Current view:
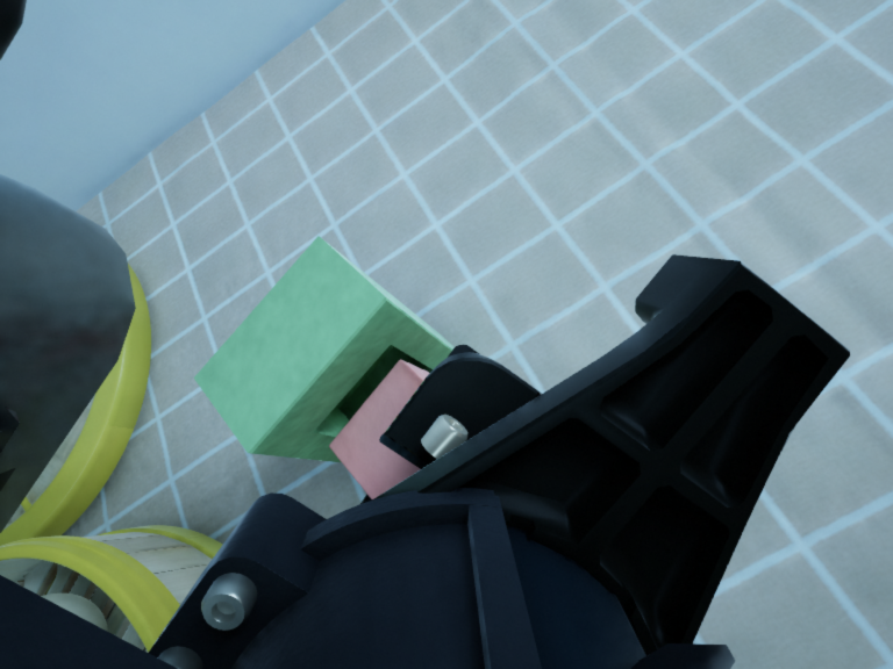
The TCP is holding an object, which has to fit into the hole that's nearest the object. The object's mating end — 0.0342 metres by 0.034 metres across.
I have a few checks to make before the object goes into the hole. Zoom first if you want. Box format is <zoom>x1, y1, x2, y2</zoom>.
<zoom>260, 290, 470, 500</zoom>
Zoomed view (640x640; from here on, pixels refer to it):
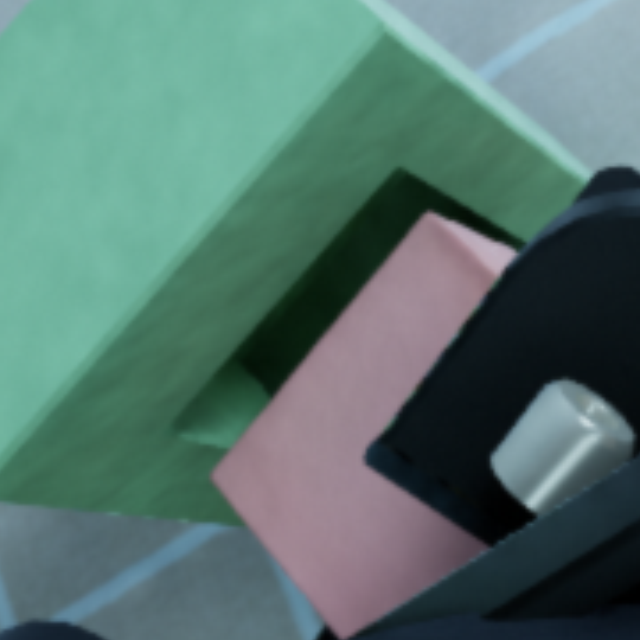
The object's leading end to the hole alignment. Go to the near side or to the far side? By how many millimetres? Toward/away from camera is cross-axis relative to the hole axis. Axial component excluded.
far side, 1.7 mm
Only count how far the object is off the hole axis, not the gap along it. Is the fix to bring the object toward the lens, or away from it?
Away from the lens, 1.7 mm.
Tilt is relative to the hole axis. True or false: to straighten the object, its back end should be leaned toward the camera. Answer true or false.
false
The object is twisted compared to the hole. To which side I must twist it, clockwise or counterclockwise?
Clockwise
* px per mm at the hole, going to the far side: 4.1
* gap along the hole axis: 6.8 mm
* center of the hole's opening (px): [361, 330]
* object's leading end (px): [399, 364]
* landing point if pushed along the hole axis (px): [359, 322]
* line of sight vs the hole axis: 64°
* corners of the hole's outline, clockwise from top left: [398, 165], [527, 243], [330, 467], [159, 435]
